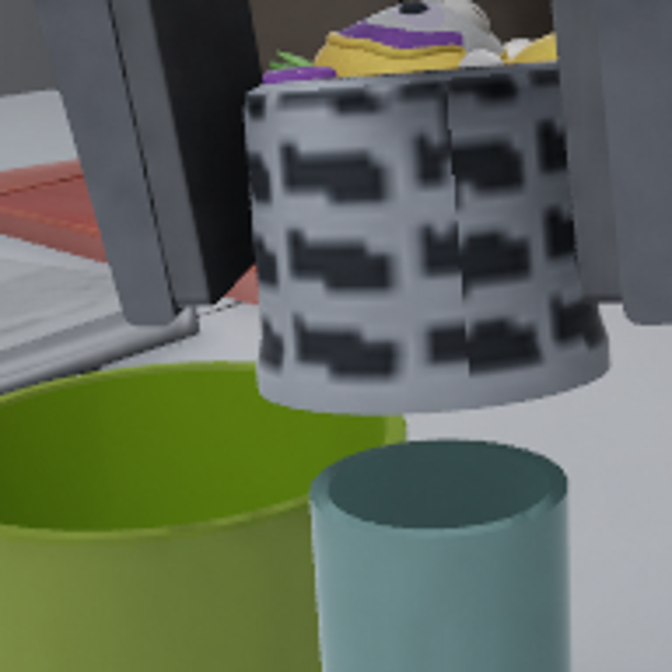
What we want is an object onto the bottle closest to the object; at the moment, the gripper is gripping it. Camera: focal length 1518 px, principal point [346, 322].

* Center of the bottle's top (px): [438, 484]
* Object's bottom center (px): [433, 373]
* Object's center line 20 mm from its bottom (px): [413, 116]
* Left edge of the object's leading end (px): [259, 386]
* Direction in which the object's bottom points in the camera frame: [0.08, 0.98, 0.17]
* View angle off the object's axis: 78°
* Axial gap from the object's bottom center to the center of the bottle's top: 8 mm
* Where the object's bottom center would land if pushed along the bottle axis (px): [437, 467]

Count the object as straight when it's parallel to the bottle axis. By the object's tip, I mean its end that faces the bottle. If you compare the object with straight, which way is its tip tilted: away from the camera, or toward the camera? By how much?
Toward the camera, 6 degrees

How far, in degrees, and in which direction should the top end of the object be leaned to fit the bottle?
2° to the right

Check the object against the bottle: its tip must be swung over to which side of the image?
Left

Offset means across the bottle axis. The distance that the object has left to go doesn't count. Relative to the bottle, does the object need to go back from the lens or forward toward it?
Forward toward the lens, 3 mm.
